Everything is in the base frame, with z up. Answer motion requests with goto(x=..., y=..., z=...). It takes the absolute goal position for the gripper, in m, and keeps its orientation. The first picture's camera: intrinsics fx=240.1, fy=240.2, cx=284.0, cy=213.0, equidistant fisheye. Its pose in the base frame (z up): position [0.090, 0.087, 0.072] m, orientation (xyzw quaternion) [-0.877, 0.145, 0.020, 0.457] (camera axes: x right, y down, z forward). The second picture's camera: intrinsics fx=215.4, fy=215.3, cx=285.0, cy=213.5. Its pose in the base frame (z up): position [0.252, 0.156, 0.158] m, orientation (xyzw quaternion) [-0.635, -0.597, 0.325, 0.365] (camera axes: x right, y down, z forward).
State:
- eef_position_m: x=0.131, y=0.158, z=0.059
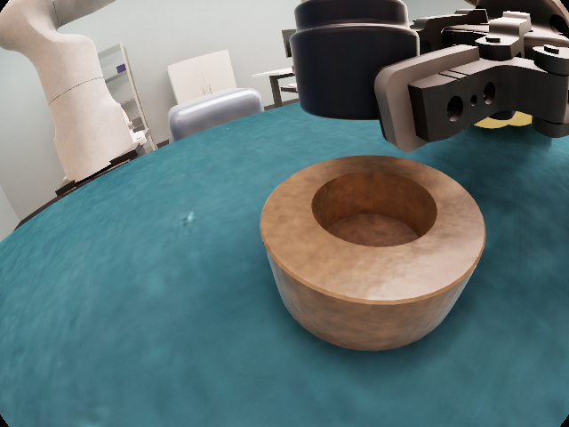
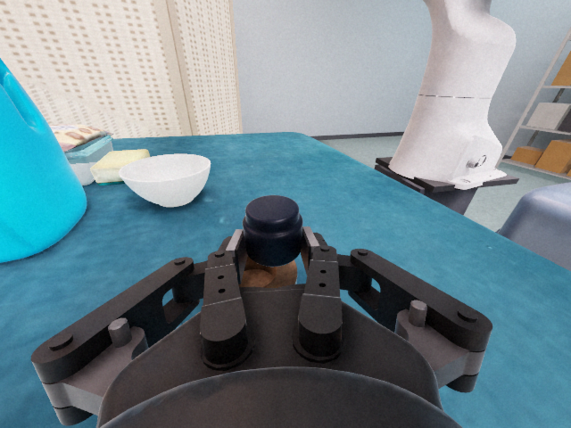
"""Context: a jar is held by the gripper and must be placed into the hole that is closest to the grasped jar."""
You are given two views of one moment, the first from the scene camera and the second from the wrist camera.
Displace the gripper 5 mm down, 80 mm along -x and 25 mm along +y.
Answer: goto(x=0.051, y=0.183, z=0.054)

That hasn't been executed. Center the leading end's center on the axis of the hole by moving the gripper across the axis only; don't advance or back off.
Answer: goto(x=0.126, y=0.140, z=0.059)
